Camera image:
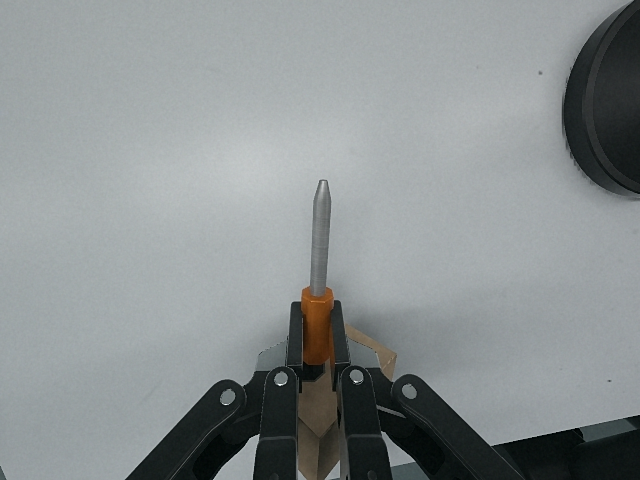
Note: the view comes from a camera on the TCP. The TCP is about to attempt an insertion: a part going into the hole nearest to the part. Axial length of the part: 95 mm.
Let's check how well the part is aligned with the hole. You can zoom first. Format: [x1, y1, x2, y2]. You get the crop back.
[250, 260, 390, 400]
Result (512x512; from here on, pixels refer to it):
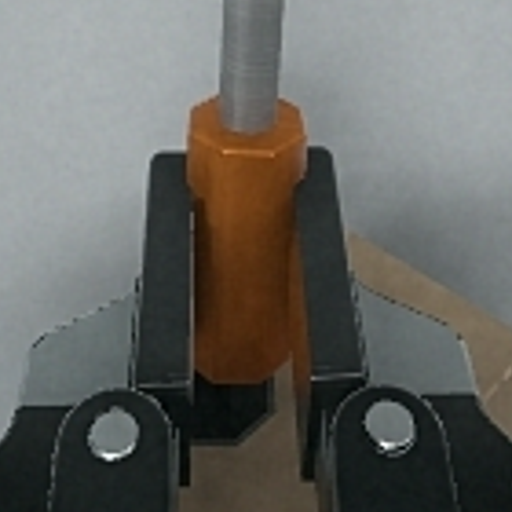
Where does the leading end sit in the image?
(235, 346)
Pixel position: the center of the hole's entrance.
(209, 389)
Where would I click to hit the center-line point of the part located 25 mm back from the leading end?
(242, 208)
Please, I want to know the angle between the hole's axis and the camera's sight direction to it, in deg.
43
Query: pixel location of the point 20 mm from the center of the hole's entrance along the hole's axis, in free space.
(213, 282)
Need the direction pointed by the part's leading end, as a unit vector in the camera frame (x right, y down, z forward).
[-0.05, 0.93, 0.35]
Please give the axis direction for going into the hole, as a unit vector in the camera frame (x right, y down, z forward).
[-0.05, 0.93, 0.36]
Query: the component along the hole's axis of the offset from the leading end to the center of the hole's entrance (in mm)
4.9
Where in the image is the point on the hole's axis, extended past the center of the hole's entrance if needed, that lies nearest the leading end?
(210, 364)
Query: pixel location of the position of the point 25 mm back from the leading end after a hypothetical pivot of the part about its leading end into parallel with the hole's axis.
(242, 209)
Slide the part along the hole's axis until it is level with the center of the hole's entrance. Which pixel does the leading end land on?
(234, 371)
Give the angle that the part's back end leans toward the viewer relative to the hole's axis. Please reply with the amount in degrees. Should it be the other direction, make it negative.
0
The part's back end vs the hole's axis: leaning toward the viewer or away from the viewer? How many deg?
0°
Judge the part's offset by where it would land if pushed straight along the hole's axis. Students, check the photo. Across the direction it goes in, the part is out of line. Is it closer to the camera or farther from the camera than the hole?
Farther
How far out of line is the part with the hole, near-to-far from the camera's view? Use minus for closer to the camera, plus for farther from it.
+3.6 mm
